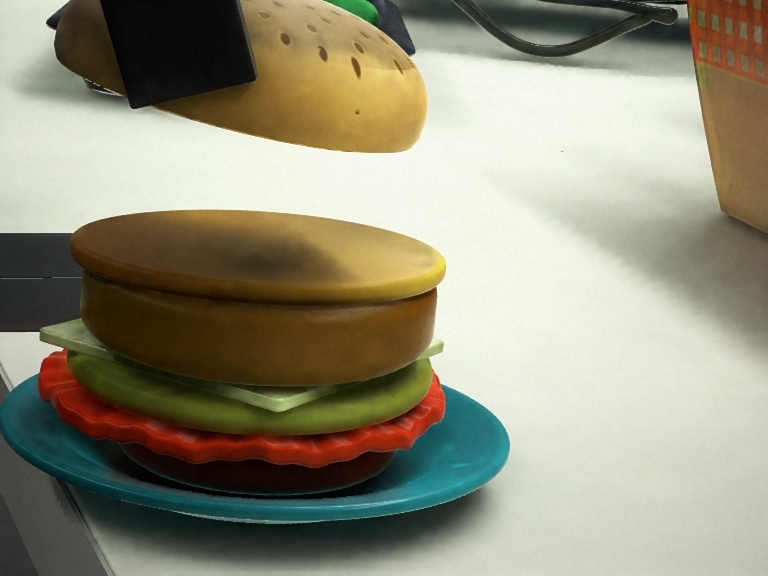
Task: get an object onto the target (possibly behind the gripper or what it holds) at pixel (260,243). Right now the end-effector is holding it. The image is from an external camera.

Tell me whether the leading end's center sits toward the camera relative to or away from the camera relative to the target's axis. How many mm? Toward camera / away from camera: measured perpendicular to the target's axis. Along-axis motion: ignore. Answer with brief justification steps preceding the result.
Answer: Leading end at (236, 101), target at (260, 243)
Gap along the axis ≈ 27.9 mm
Pushed straight on, it lands at (227, 249)
Its miss has a component of 8.3 px toward the camera
Scale that way ≈ 1.23 px/mm
Offset = 8.3 / 1.23 = 6.7 mm
Final answer: toward, 6.7 mm
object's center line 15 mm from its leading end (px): (256, 21)
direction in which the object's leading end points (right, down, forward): [-0.26, 0.94, 0.23]
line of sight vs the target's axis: 77°
